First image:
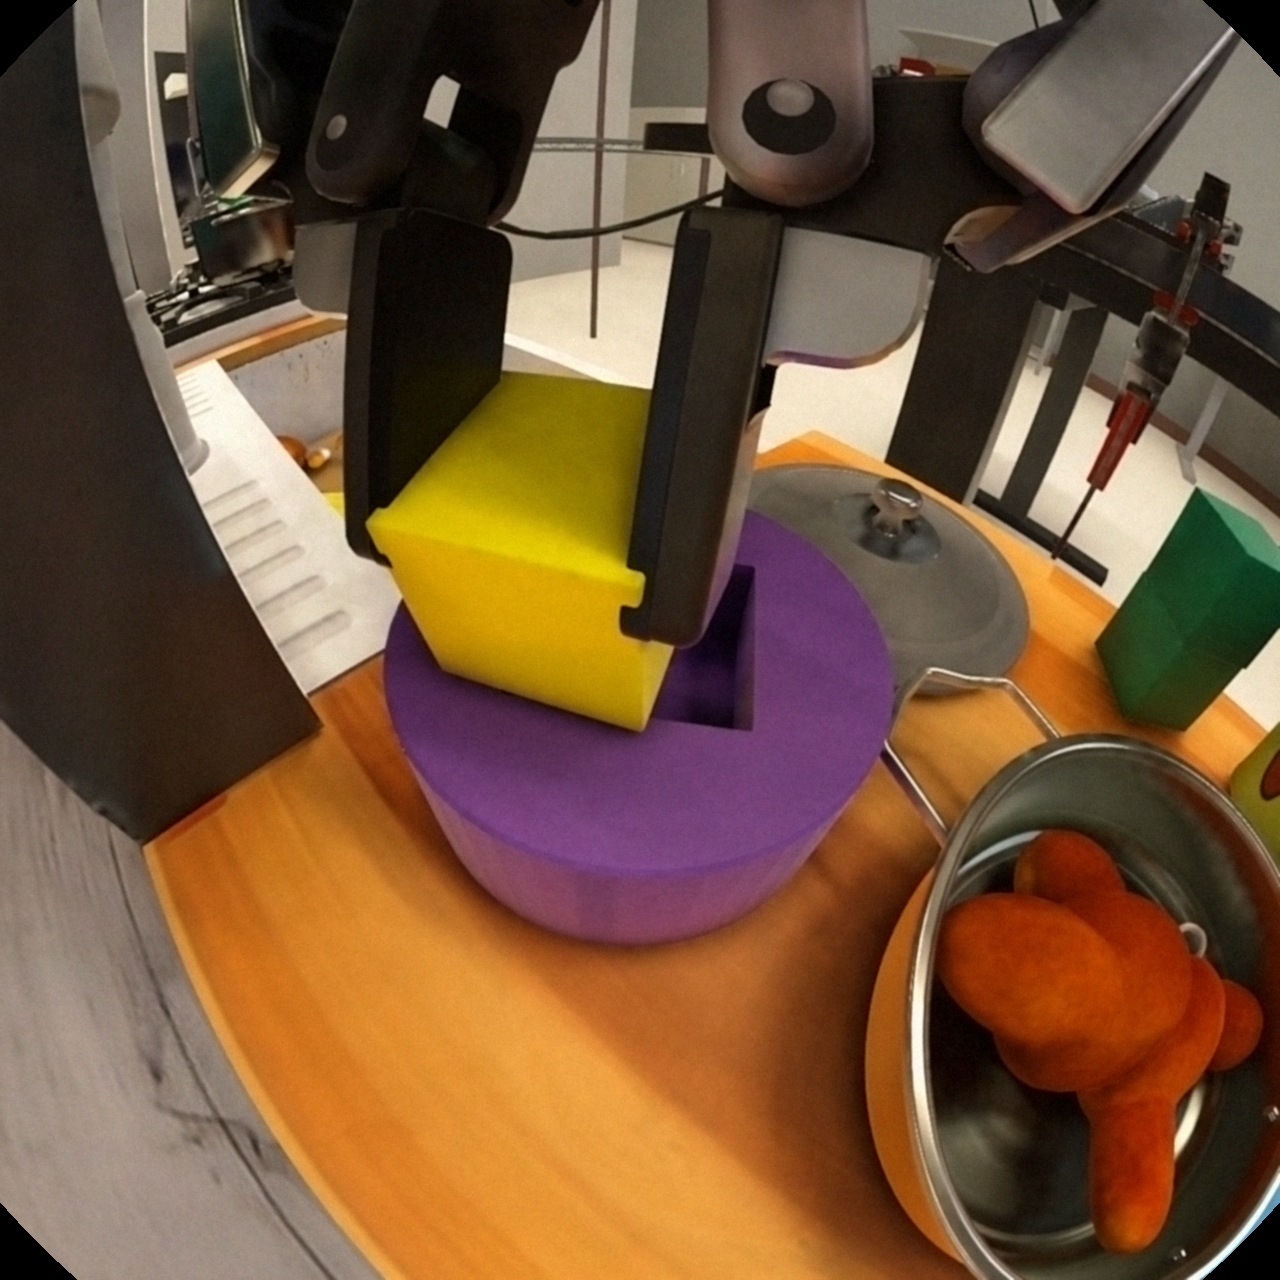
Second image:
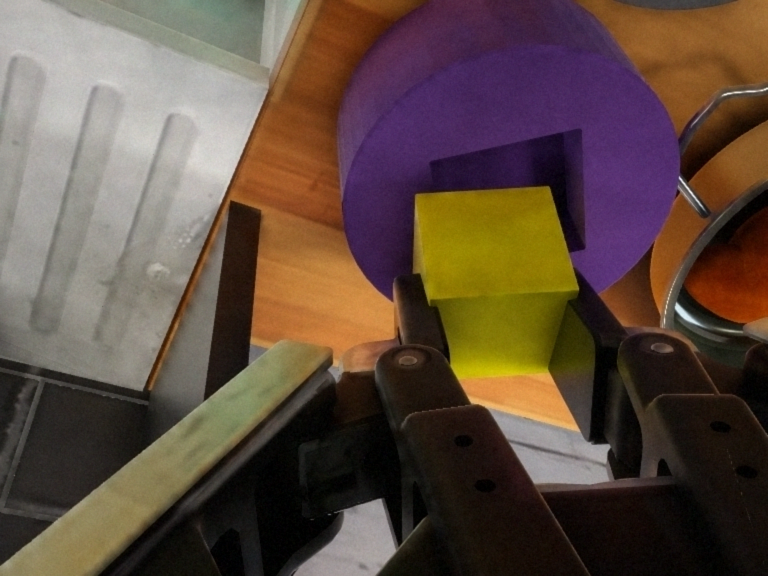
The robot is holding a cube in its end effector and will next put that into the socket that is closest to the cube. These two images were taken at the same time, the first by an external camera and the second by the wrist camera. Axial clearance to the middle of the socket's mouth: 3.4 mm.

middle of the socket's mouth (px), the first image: [643, 622]
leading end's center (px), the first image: [578, 612]
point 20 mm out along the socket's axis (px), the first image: [654, 508]
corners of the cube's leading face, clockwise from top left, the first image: [530, 519], [705, 559], [642, 734], [441, 670]
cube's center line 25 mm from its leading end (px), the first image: [556, 475]
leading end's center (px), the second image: [476, 236]
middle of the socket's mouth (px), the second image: [511, 207]
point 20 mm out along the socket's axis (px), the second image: [531, 263]
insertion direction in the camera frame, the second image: [-0.08, -0.65, 0.75]
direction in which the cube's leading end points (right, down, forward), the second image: [-0.07, -0.78, 0.62]
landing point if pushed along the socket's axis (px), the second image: [474, 227]
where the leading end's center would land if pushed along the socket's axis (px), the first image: [578, 629]

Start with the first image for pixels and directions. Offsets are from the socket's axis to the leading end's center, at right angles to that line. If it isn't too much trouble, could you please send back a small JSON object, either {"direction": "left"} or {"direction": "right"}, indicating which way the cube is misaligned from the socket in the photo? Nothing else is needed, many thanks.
{"direction": "left"}

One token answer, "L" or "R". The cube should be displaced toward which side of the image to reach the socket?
R

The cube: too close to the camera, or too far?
Too close

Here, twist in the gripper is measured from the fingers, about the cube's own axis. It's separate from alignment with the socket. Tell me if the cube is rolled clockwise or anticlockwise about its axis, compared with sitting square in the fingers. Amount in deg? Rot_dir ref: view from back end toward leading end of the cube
0 deg

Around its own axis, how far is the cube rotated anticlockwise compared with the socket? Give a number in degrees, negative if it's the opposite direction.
-10

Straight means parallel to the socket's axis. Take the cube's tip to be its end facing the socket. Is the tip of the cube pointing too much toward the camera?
No

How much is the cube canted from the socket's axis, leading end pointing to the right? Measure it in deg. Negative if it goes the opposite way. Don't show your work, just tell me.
4

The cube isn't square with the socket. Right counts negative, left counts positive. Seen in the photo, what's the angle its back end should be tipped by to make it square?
-4°

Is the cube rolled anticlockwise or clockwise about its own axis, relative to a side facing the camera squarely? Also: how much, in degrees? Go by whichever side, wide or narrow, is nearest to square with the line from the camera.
clockwise, 30 deg
